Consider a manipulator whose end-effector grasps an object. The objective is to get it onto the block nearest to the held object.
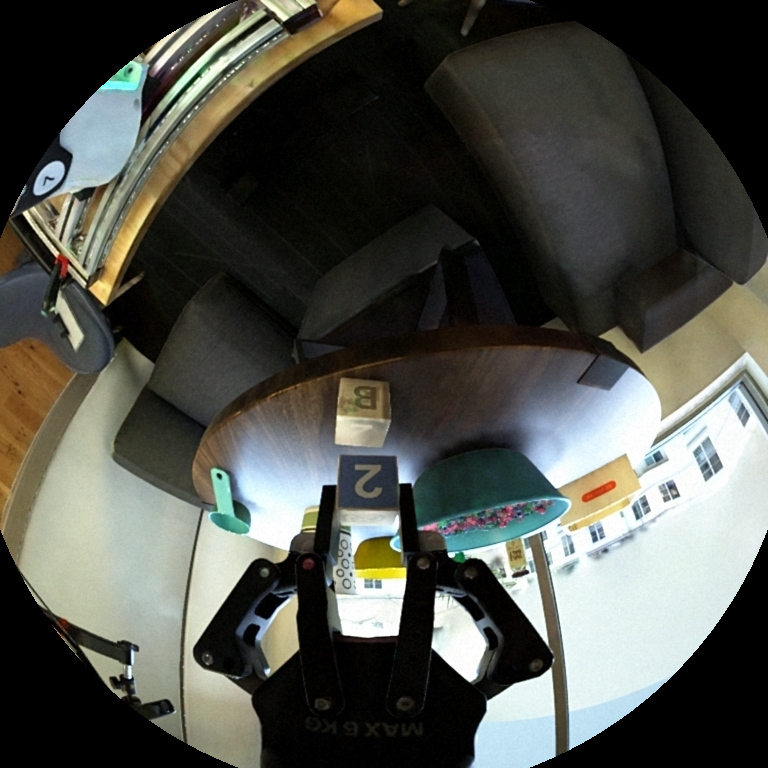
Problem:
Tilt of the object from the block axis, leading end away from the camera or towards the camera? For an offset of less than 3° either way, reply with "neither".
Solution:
neither
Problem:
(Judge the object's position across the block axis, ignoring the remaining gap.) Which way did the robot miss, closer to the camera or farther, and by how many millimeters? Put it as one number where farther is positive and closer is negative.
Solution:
+3.7 mm
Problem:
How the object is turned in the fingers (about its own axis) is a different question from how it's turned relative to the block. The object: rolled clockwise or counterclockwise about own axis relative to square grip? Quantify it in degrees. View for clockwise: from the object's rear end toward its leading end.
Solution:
Clockwise, 6.5°
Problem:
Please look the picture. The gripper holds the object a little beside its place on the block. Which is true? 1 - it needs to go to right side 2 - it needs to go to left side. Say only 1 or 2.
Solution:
2
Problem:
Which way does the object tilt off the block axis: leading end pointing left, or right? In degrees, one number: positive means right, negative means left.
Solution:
0.1
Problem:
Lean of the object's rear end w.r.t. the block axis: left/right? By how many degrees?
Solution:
Left, 0.1°
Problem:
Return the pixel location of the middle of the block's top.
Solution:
(361,433)
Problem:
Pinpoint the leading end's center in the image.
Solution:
(367,467)
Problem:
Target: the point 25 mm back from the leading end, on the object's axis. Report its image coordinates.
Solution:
(367,510)
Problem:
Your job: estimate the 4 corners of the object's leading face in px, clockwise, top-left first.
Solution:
(338,453), (397,454), (391,478), (341,478)
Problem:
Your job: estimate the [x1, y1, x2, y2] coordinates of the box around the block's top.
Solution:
[334, 415, 391, 448]
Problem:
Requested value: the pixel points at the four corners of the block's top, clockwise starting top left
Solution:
(336,415), (391,420), (382,448), (334,444)
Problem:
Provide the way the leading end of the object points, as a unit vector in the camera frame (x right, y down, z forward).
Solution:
[-0.03, -0.72, 0.69]
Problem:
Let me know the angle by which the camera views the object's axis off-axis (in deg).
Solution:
63.2°
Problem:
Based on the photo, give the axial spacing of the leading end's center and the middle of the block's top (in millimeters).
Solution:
20.1 mm
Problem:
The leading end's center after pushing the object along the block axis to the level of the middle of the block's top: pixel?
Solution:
(367,437)
